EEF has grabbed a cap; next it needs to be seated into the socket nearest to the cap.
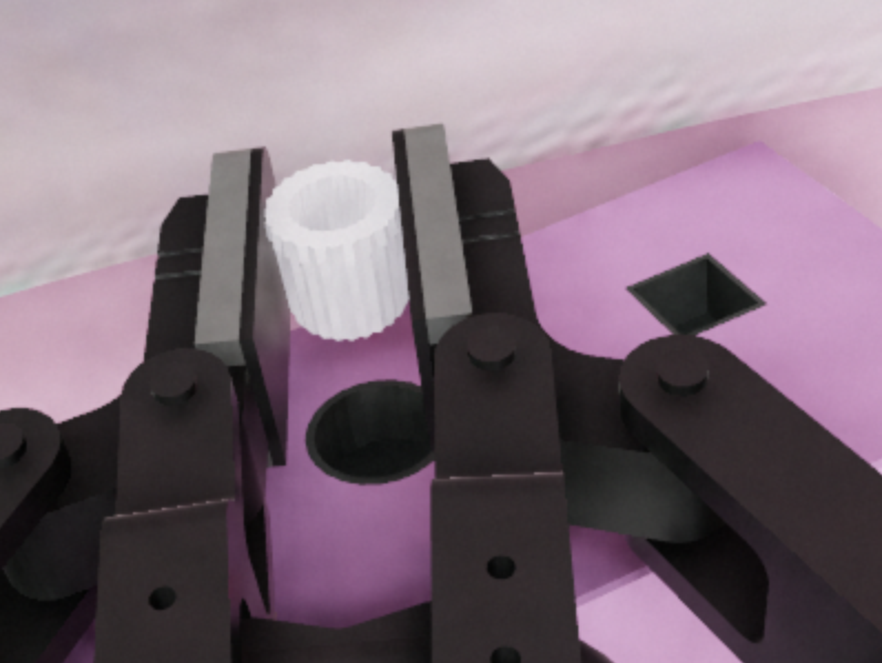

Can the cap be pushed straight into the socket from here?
No. Tilt the cap's rear end 3° to the far side, pivoting on its leading end. Move the cap 8 mm to the near side. Then guide it straight in.
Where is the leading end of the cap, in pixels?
(351,304)
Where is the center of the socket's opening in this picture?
(377,430)
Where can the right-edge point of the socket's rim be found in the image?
(441,417)
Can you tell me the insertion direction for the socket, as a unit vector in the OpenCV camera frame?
[0.20, 0.77, 0.61]
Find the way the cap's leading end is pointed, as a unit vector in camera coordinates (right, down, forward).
[0.18, 0.74, 0.65]
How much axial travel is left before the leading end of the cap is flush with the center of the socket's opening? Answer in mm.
16 mm
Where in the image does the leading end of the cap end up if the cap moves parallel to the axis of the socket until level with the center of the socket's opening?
(369,390)
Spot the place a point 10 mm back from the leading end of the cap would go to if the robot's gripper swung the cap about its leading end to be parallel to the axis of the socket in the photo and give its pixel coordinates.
(339,244)
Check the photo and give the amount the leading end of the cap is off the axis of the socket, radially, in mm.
8
